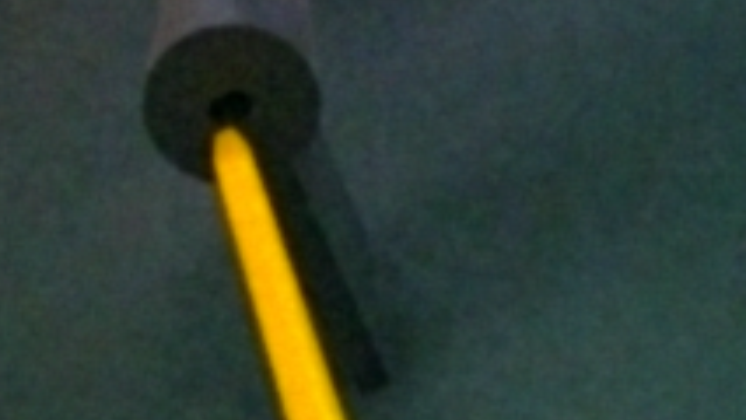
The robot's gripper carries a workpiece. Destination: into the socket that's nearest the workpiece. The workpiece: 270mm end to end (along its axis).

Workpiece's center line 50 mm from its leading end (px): x=277, y=300
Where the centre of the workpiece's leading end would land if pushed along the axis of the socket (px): x=224, y=129
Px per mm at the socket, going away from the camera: 5.2
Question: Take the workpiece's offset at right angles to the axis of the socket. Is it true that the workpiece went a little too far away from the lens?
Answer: Yes
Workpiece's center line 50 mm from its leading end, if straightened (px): x=215, y=297
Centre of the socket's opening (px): x=231, y=107
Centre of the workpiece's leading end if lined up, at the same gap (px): x=230, y=109
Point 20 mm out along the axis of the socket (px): x=228, y=161
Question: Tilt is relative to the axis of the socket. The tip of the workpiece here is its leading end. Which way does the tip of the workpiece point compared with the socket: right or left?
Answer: Left
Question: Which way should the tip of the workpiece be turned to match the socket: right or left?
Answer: Right
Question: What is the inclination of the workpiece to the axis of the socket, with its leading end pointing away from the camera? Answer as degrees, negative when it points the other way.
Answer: 0
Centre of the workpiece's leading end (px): x=224, y=131
